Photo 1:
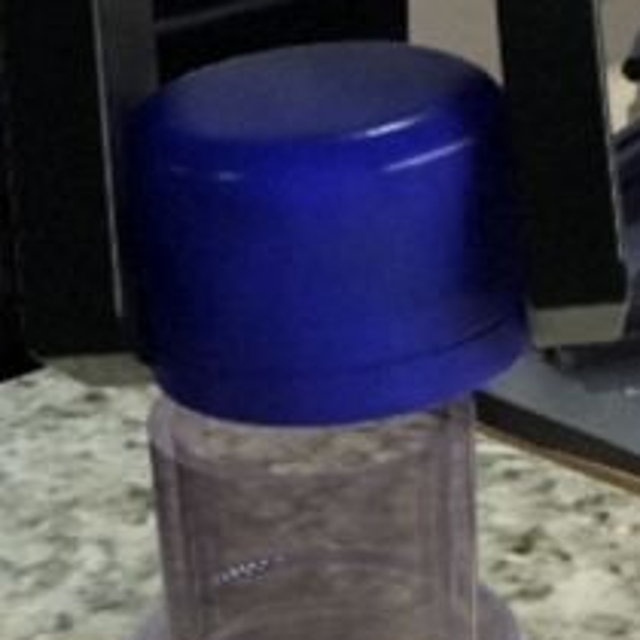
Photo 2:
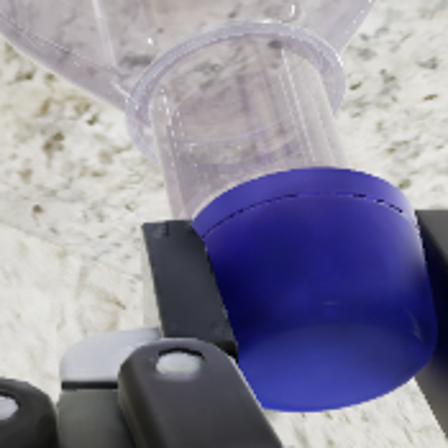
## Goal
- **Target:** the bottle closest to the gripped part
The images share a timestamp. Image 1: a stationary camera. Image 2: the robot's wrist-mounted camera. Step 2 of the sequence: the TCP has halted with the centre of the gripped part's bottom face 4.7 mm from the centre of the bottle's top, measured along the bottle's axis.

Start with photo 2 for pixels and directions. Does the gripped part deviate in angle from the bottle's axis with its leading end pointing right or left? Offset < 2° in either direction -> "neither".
Right
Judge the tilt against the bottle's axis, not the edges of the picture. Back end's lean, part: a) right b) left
b
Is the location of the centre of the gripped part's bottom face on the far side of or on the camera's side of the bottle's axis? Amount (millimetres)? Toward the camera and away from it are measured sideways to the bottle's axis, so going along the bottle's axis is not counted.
Camera's side, 1.6 mm
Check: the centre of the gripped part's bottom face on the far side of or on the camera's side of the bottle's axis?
Camera's side
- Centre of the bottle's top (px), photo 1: (311, 412)
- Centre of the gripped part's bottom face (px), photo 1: (346, 342)
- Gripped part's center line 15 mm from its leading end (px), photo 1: (318, 154)
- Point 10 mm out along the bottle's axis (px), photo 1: (304, 290)
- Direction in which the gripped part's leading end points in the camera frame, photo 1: [0.08, 0.85, 0.52]
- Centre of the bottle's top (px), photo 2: (267, 219)
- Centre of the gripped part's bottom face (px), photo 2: (298, 235)
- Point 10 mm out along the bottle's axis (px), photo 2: (284, 280)
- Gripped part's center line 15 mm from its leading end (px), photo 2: (315, 334)
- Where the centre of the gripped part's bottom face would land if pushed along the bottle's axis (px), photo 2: (289, 206)
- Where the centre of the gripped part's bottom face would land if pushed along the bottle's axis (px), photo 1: (348, 399)
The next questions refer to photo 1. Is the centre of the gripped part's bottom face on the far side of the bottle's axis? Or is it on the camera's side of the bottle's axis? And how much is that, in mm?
Far side, 2.2 mm
